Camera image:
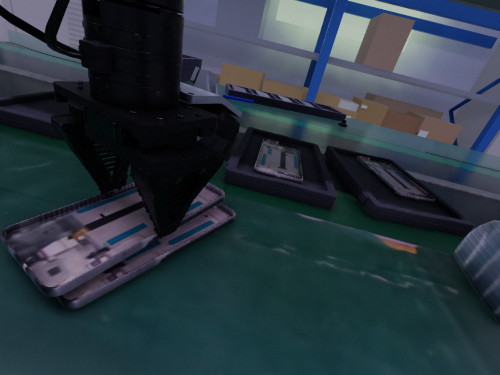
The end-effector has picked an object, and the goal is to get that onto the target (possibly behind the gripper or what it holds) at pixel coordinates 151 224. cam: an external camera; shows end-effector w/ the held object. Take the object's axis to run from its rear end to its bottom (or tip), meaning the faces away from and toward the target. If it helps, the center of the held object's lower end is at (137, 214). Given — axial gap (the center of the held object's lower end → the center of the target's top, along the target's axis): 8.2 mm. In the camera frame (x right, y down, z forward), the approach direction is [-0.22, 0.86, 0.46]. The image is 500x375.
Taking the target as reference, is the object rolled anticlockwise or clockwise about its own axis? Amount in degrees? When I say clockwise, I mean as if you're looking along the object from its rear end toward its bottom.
anticlockwise, 3 degrees
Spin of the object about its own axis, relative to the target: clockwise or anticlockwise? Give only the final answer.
anticlockwise
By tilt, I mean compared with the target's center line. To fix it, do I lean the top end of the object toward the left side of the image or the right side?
Right side
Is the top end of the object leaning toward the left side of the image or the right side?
Left side
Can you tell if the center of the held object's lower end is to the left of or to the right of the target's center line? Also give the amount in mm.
left, 12.5 mm
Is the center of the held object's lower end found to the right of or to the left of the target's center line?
left
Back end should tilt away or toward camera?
away
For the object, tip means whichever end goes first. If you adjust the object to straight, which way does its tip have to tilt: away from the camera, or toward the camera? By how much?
Toward the camera, 2 degrees
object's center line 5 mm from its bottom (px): (136, 210)
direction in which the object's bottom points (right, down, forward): [-0.18, 0.85, 0.50]
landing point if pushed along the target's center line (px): (137, 222)
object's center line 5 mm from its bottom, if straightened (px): (137, 210)
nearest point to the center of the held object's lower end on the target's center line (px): (152, 217)
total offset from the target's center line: 13.1 mm
